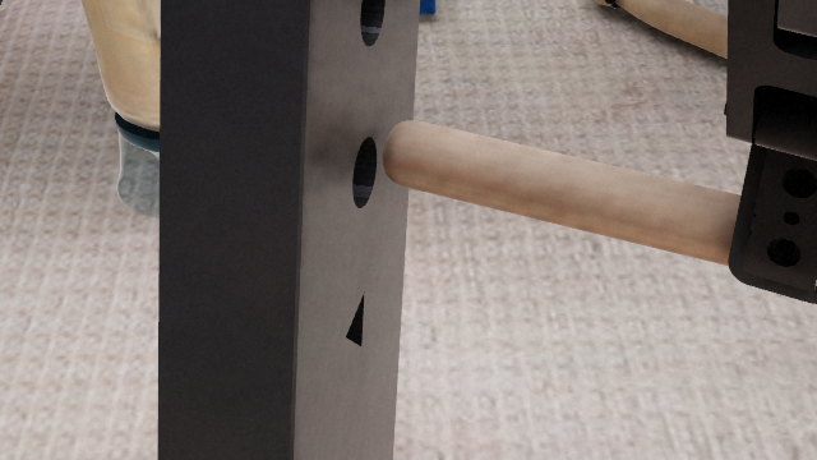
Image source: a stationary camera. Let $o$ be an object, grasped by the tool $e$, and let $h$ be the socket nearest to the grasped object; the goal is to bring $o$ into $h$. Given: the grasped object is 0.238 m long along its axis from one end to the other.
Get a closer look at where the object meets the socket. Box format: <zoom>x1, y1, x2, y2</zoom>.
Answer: <zoom>250, 0, 630, 380</zoom>
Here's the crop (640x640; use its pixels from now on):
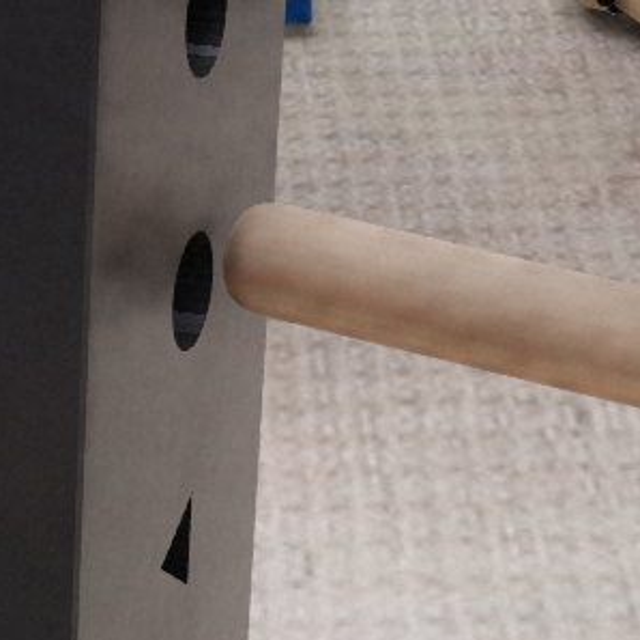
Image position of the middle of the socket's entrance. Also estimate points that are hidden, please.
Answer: [193, 291]
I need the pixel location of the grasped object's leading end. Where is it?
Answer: [235, 250]
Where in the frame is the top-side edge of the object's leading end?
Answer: [245, 204]
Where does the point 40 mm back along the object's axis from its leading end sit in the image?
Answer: [518, 316]
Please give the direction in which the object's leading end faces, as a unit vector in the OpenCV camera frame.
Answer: [-0.91, -0.23, 0.35]
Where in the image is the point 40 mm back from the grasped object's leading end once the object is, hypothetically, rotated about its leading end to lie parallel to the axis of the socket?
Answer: [529, 291]
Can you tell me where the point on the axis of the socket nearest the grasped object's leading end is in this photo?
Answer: [215, 294]
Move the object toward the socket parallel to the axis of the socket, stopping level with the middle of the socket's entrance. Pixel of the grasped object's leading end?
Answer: [213, 247]
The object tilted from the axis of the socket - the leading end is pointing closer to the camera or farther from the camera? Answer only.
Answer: Farther
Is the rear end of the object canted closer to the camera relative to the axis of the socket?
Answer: Yes
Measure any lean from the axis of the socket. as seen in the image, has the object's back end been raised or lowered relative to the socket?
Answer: it's been lowered.
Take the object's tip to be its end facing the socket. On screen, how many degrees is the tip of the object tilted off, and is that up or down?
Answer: 5°, up
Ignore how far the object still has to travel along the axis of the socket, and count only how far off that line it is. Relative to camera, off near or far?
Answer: Far
